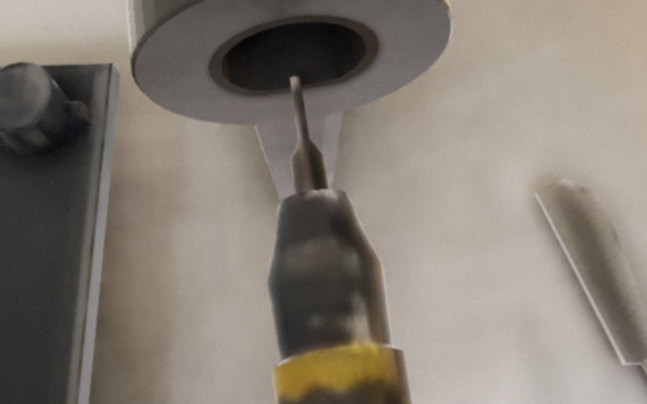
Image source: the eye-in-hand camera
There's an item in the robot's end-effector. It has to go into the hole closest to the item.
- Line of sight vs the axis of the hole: 64°
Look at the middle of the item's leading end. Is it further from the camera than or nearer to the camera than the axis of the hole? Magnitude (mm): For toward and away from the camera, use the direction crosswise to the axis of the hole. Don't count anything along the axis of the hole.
2.3 mm further
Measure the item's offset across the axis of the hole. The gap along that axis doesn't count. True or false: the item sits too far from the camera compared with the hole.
True
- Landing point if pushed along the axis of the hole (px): (293, 67)
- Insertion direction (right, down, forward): [-0.14, -0.90, 0.42]
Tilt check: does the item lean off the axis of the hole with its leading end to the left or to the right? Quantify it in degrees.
1° right
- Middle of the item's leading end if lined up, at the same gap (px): (295, 69)
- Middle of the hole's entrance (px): (294, 59)
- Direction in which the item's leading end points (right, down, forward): [-0.13, -0.90, 0.42]
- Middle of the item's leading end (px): (294, 78)
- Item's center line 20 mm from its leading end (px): (317, 227)
